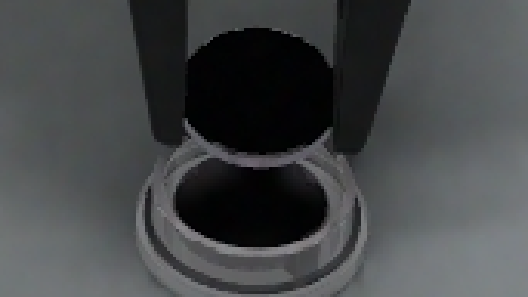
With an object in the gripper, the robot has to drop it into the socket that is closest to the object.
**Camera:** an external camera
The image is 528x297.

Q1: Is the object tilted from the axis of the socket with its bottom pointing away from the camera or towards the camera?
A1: Away
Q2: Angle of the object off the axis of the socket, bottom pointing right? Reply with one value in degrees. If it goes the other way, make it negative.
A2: -1
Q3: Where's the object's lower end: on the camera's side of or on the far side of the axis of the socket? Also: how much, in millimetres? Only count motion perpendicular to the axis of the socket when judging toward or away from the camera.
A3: Far side, 2.4 mm
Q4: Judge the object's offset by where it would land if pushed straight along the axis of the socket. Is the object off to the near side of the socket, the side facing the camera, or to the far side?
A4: far
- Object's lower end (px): [258, 105]
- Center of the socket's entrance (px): [253, 184]
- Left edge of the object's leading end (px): [177, 100]
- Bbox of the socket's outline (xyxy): [165, 123, 343, 246]
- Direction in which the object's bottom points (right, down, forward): [0.02, 0.59, 0.81]
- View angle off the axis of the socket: 46°
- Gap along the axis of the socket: 11.2 mm
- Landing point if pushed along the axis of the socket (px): [254, 170]
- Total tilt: 12°
